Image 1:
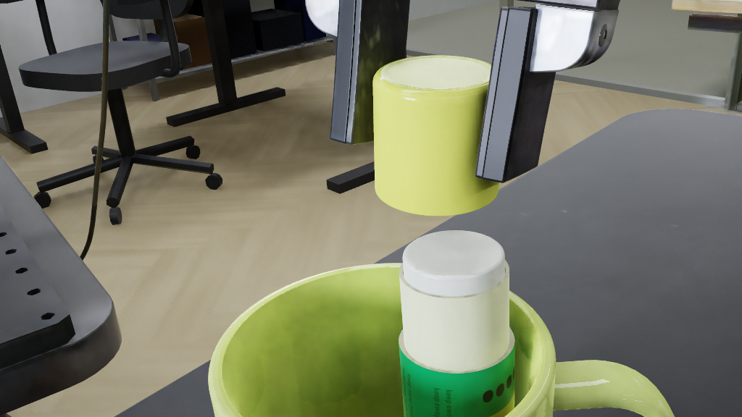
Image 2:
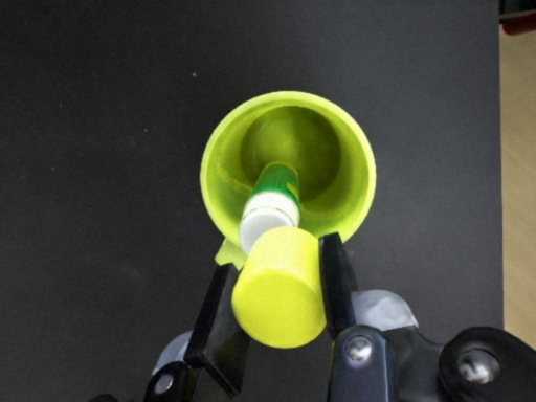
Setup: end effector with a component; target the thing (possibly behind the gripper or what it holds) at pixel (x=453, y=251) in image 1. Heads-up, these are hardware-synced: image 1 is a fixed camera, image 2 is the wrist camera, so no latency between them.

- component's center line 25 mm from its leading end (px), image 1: (438, 91)
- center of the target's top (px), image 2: (266, 239)
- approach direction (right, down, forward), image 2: [0.09, -0.31, 0.95]
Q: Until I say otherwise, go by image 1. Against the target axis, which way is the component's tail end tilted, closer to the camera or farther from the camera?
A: closer
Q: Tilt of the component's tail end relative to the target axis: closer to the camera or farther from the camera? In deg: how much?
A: closer, 4°
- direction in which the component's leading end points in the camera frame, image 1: [0.03, 0.88, 0.47]
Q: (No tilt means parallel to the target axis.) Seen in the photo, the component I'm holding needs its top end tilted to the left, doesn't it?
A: Yes
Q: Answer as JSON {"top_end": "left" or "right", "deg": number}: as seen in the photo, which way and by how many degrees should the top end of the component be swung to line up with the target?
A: {"top_end": "left", "deg": 3}
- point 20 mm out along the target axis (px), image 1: (450, 175)
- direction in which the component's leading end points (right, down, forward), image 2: [0.17, -0.31, 0.93]
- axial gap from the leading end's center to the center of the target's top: 1.30 cm
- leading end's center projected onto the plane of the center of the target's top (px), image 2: (289, 247)
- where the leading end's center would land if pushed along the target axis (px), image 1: (438, 233)
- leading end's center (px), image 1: (436, 186)
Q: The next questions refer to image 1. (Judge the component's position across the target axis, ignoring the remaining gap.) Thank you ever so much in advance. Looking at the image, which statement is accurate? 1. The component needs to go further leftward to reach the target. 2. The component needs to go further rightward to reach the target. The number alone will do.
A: 2
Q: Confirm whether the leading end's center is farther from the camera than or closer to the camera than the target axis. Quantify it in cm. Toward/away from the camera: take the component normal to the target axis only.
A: farther, 1.00 cm
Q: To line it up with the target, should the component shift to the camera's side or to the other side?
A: the camera's side
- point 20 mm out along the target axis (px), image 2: (261, 262)
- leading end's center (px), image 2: (288, 262)
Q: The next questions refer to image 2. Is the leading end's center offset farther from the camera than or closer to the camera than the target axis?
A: farther
